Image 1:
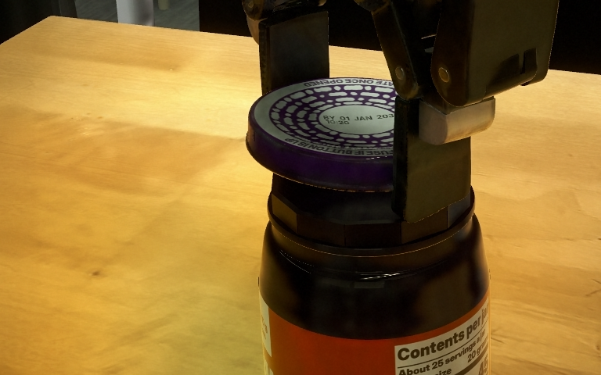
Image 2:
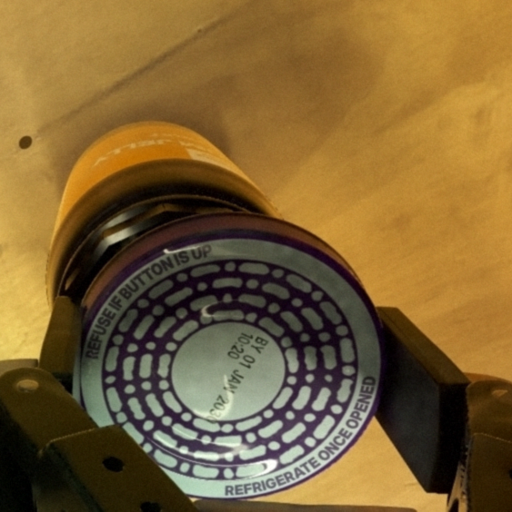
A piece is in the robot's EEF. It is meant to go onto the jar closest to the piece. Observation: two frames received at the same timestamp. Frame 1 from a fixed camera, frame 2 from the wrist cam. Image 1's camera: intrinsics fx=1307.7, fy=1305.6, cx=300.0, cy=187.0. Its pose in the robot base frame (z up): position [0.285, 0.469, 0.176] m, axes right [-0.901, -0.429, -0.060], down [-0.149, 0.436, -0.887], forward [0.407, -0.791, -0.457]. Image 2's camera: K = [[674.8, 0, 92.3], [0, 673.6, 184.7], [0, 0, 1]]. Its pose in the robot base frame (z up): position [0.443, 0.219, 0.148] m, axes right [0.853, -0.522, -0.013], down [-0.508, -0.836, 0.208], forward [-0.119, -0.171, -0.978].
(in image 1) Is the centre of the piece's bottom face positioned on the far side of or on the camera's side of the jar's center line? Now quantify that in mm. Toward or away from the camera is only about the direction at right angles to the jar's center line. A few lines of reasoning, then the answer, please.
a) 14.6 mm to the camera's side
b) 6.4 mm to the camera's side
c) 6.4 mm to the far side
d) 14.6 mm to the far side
Image 1: leading end at (357, 144), jar at (369, 176)
Image 2: leading end at (222, 351), jar at (186, 333)
Let g be the gap along the axis, d the offset away from image 1's camera, and s the offset to the right in image 1
s ≈ -3.2 mm
In image 1 it looks 9.6 mm out along the axis: 0.89 g + 0.45 d = 9.6
In image 2 it looks 6.5 mm across the axis (right is positive): 0.63 d - 0.78 s = 6.5
Solving: g = 7.6 mm, d = 6.4 mm
Answer: c

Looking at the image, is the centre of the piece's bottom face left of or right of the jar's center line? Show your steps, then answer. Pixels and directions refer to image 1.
Leading end at (357, 144), jar at (369, 176)
Gap along the axis ≈ 7.5 mm
Pushed straight on, it lands at (358, 167)
Its miss has a component of 10.6 px left
Scale that way ≈ 3.35 px/mm
Offset = 10.6 / 3.35 = 3.2 mm
Answer: left

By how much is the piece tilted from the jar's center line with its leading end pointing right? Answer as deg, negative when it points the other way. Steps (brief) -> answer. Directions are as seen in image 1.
Leading end at (357, 144)
10 mm back along its center line: (359, 113)
If it were straight, that would be at (356, 114)
The difference has a component of 3.0 px right
At about 3.4 px/mm, that's 3.0 / 3.4 = 0.9 mm
Its tail end leans asin(0.9 / 10) = 5° that way, so its leading end points left
Answer: -5
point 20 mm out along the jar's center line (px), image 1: (367, 114)
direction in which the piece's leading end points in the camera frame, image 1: [-0.03, 0.90, 0.43]
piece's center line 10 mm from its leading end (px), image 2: (229, 377)
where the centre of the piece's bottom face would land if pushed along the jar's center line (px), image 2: (216, 337)
